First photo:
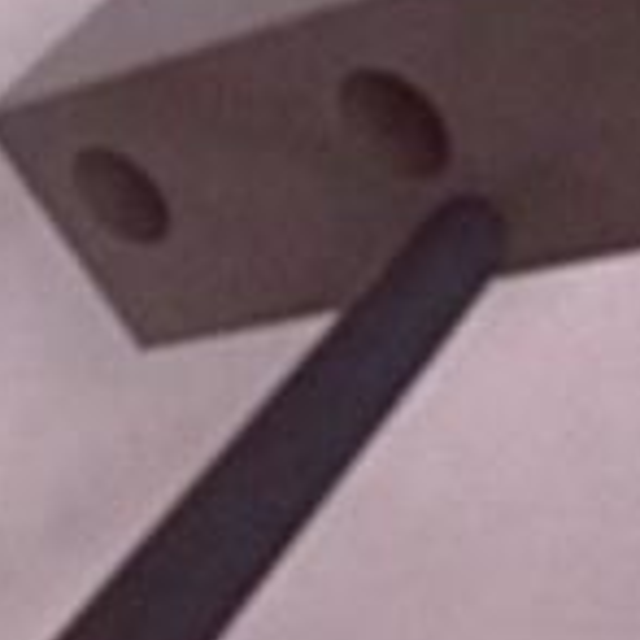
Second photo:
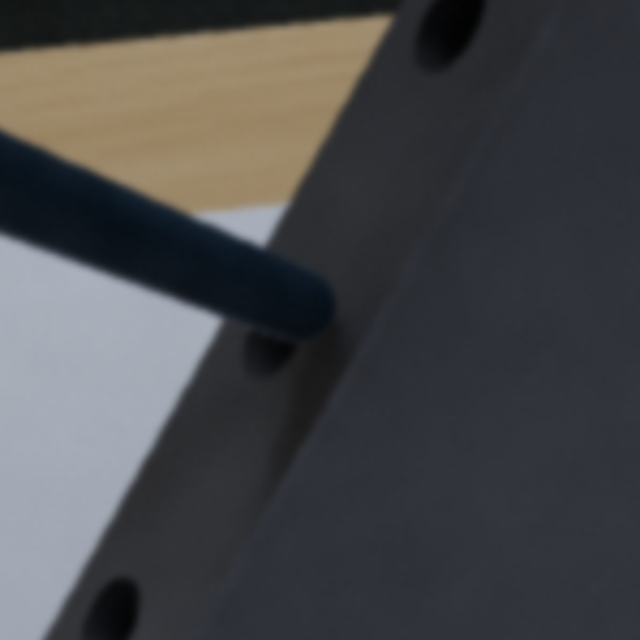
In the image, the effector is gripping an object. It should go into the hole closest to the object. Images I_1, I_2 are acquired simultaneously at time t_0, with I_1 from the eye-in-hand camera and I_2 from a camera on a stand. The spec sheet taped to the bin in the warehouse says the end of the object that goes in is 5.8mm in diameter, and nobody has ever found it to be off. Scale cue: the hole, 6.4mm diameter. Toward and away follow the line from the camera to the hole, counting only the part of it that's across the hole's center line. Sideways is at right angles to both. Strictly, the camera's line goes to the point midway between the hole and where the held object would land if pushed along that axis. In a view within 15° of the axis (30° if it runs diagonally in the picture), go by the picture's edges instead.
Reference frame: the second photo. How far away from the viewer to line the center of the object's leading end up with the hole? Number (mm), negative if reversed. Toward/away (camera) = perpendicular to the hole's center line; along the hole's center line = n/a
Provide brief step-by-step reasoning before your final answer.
The second photo: leading end at (326, 316), hole at (274, 332)
The first photo: leading end at (487, 213), hole at (393, 124)
Let g be the gap along the axis, d the offset away from the second photo's camera, and s the offset downward in the second photo
s ≈ -2.3 mm
In the second photo it looks -2.4 mm out along the axis: 0.87 g + 0.5 d = -2.4
In the first photo it looks 6.2 mm across the axis (right is positive): -0.96 d - 0.26 s = 6.2
Solving: g = 0.6 mm, d = -5.8 mm
So: 5.8
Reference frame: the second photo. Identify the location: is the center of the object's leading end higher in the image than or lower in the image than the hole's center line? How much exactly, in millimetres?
2.3 mm higher
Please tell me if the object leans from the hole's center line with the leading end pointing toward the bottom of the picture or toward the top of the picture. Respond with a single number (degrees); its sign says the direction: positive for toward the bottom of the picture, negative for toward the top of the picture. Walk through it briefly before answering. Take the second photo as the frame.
Leading end at (326, 316)
10 mm back along its center line: (195, 263)
If it were straight, that would be at (196, 250)
The difference has a component of 11.8 px toward the bottom of the picture
At about 17.18 px/mm, that's 11.8 / 17.18 = 0.7 mm
Its back end leans asin(0.7 / 10) = 4° that way, so its leading end points toward the top of the picture
So: -4
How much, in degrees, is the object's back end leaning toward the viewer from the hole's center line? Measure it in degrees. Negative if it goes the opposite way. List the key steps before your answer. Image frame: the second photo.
If it were straight, the object would be seen about 59° from end-on
It's seen about 57° from end-on
Its back end leans 59 - 57 = 2° toward the viewer, so its leading end points away from the viewer
So: 2
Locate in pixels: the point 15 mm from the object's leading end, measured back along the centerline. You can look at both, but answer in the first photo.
(313, 426)
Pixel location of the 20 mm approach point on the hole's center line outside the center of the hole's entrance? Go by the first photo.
(152, 383)
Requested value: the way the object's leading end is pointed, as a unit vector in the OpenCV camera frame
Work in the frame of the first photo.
[0.54, -0.65, 0.54]
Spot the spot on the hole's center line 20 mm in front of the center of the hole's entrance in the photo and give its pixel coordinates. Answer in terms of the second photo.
(12, 201)
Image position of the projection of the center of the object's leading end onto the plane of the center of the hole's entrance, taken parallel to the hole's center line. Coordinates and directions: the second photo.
(333, 320)
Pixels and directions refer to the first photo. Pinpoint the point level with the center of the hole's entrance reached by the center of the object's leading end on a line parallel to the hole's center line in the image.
(494, 206)
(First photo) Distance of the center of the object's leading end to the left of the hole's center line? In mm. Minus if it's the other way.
-6.2
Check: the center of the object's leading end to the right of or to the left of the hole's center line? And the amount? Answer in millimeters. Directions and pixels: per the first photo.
6.2 mm right
